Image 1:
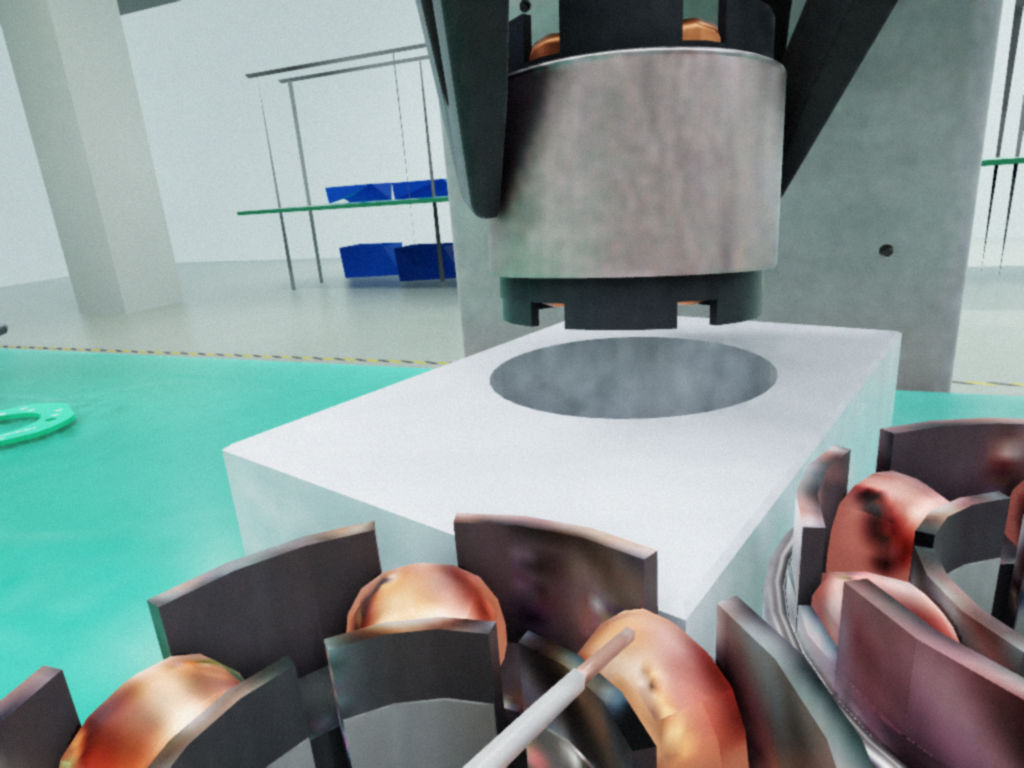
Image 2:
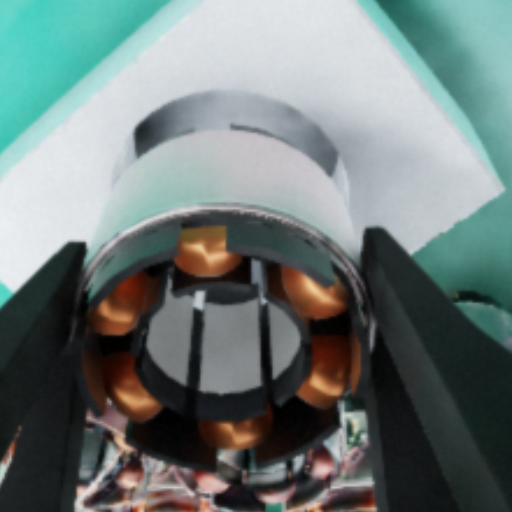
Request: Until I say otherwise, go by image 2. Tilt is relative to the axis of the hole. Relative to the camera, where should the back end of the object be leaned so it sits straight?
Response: Away from the camera
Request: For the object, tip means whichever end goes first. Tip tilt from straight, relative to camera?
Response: 5° away from the camera.
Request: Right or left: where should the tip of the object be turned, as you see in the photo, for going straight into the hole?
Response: right
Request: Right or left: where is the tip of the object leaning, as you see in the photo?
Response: left
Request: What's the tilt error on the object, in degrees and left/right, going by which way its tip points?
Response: 2° left
